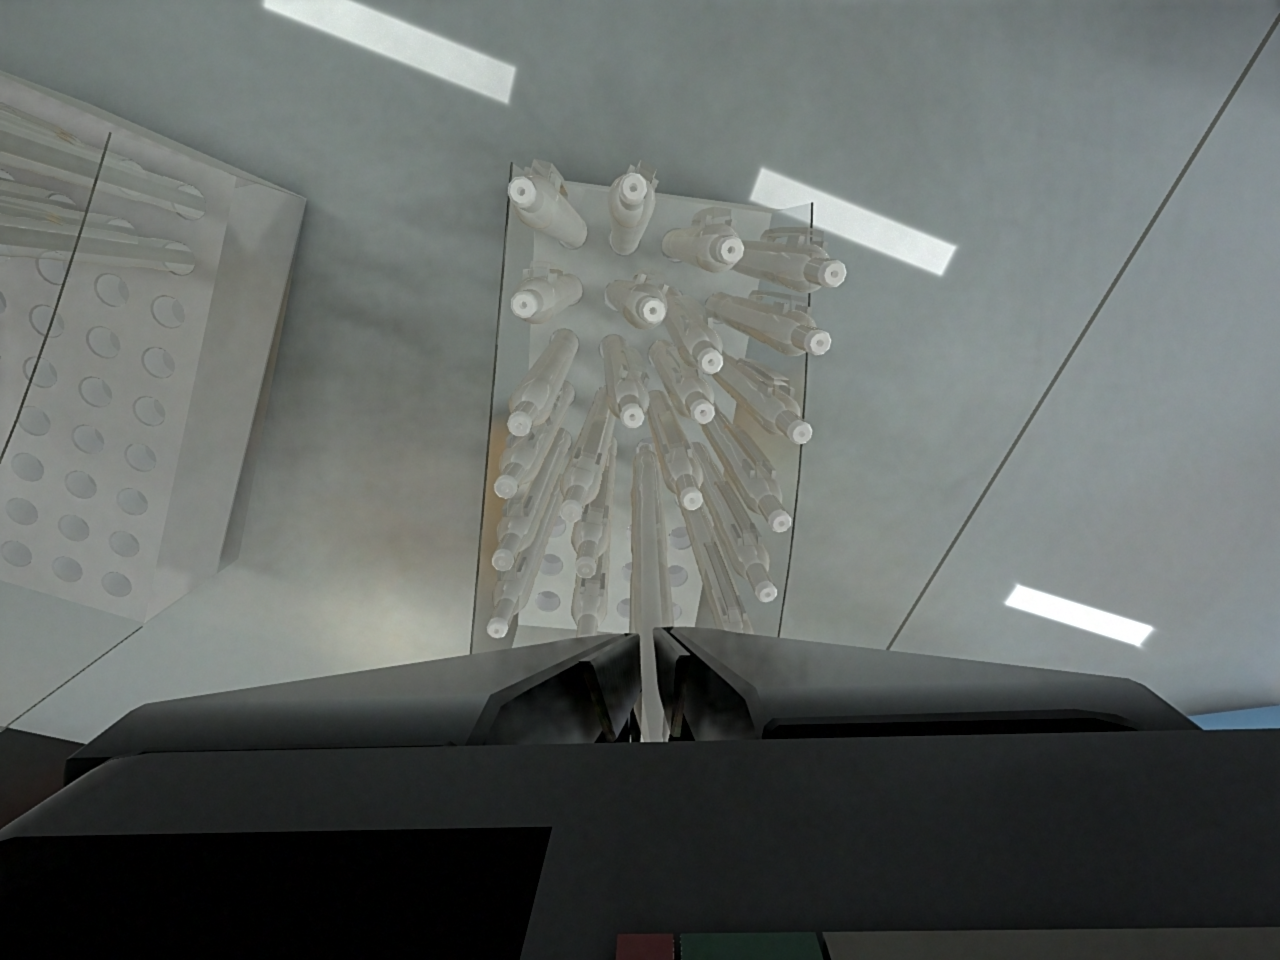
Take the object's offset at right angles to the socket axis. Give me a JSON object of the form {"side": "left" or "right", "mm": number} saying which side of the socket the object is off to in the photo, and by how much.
{"side": "left", "mm": 1.4}
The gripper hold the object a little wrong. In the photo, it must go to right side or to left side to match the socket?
Right side
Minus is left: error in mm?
-1.4 mm
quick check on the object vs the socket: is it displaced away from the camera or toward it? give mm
toward the camera, 1.9 mm
